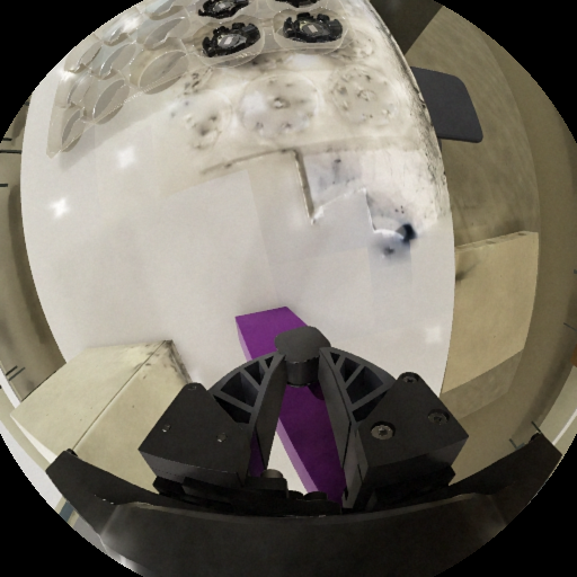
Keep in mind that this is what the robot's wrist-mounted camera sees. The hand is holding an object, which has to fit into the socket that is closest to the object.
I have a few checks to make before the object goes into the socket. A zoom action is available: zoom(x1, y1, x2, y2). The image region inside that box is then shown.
zoom(210, 310, 370, 470)
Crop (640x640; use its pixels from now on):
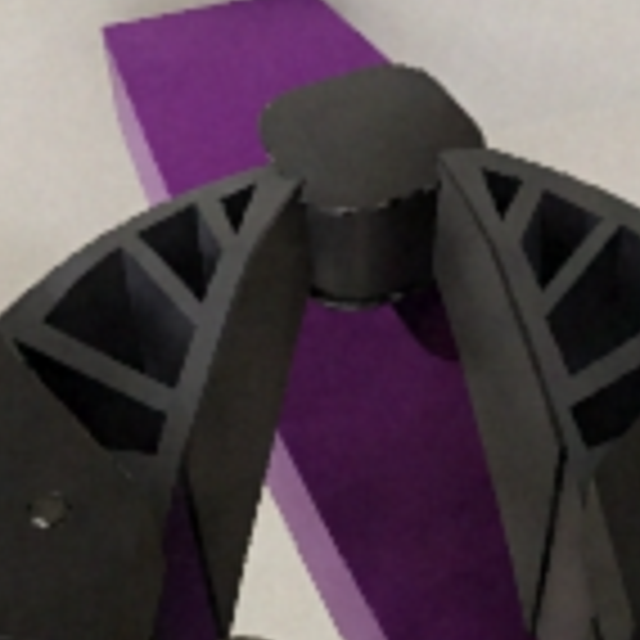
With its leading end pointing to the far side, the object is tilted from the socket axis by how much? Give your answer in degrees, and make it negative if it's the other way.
9
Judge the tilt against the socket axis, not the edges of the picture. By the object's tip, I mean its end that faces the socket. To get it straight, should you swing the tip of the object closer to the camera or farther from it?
closer
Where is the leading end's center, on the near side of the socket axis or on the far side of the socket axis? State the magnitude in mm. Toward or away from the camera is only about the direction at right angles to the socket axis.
Near side, 15.2 mm
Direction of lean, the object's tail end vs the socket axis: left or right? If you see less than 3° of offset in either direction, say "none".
none
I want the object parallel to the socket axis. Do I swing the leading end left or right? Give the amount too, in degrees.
Right, 1°
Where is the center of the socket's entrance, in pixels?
[474, 298]
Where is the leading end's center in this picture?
[373, 237]
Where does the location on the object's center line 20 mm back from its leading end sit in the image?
[369, 135]
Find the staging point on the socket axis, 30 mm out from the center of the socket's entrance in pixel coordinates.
[478, 159]
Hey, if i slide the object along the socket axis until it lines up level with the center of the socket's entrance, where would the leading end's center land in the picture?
[379, 360]
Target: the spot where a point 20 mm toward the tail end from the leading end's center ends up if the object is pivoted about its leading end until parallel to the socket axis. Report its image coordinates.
[367, 121]
